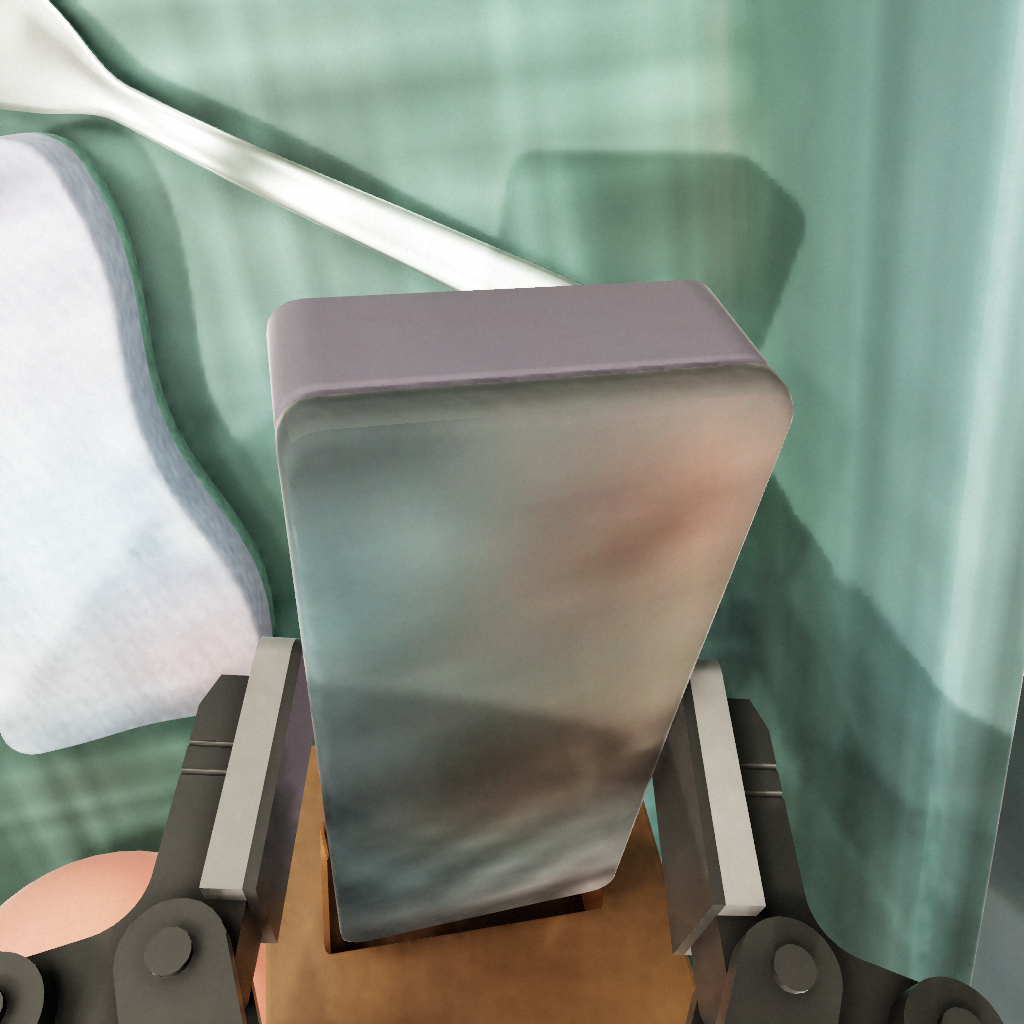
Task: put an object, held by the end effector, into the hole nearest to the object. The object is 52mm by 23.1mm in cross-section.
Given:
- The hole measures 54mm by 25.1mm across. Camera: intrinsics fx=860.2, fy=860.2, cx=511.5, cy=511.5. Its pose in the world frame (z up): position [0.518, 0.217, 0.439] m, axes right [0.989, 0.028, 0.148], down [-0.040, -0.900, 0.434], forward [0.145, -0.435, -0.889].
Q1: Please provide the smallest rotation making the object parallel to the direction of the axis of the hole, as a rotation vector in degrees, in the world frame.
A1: [5, 0, 1]
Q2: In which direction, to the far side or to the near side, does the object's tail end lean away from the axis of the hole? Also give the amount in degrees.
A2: 5° to the far side
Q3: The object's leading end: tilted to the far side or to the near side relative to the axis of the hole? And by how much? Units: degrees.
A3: 5° to the near side
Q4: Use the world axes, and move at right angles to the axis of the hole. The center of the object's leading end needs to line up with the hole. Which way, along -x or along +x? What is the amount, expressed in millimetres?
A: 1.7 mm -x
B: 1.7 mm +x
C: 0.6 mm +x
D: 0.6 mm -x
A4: A
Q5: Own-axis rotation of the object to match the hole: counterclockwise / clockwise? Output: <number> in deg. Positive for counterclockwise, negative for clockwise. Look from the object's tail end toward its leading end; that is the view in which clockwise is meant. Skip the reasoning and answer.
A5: -3
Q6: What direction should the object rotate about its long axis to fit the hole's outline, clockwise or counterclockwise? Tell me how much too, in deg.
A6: 3° clockwise
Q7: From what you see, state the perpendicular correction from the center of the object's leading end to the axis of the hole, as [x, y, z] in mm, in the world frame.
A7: [-1.7, 0.1, -0.3]
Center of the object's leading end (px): (469, 859)
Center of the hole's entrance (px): (459, 864)
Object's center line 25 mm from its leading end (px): (476, 797)
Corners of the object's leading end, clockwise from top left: (334, 829), (572, 784), (607, 890), (347, 948)
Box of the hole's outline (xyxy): [319, 785, 605, 955]
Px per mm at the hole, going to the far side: 5.1
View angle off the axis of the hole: 19°
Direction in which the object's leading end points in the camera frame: [-0.09, 0.72, 0.69]
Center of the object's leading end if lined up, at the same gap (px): (460, 859)
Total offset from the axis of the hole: 1.8 mm
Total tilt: 5°
